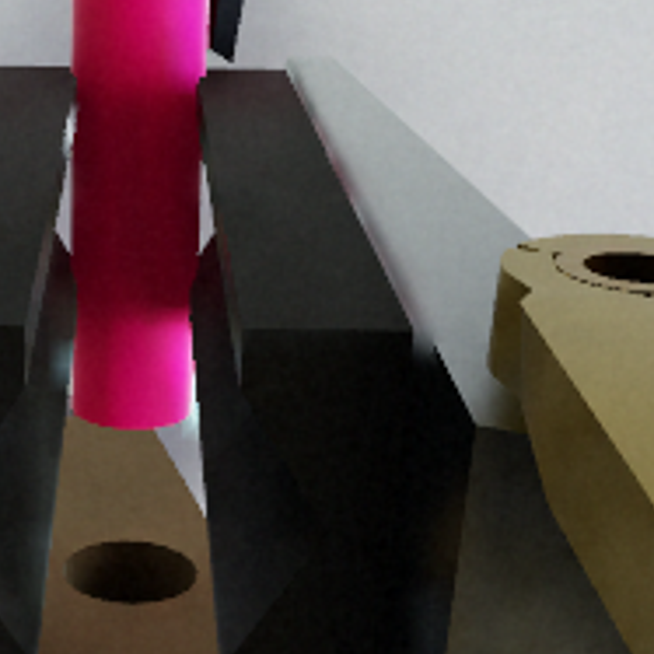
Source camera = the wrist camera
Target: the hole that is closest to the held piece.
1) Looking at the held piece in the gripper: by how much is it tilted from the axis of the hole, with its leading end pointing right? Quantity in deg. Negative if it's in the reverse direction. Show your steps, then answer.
Leading end at (131, 407)
30 mm back along its center line: (138, 62)
If it were straight, that would be at (143, 63)
The difference has a component of 5.1 px left
At about 12.25 px/mm, that's 5.1 / 12.25 = 0.4 mm
Its back end leans asin(0.4 / 30) = 1° that way, so its leading end points right
=> 1
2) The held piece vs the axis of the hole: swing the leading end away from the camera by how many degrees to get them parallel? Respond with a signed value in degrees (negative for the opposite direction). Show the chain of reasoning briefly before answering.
If it were straight, the held piece would be seen about 68° from end-on
It's seen about 69° from end-on
Its back end leans 69 - 68 = 1° away from the camera, so its leading end points towards the camera
=> 1
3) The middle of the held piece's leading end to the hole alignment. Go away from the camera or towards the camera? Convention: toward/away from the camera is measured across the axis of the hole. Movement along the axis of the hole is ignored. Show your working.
Leading end at (131, 407), hole at (129, 570)
Gap along the axis ≈ 14.5 mm
Pushed straight in, it lands at (126, 549)
Its miss has a component of 21.2 px away from the camera
Scale that way ≈ 4.88 px/mm
Offset = 21.2 / 4.88 = 4.3 mm
=> Towards
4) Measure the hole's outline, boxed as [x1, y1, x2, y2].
[62, 540, 196, 603]
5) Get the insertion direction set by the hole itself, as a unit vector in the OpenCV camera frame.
[-0.03, 0.88, 0.47]
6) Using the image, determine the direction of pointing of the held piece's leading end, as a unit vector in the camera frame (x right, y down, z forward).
[-0.01, 0.89, 0.46]
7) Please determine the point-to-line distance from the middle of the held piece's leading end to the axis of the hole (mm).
4.4 mm
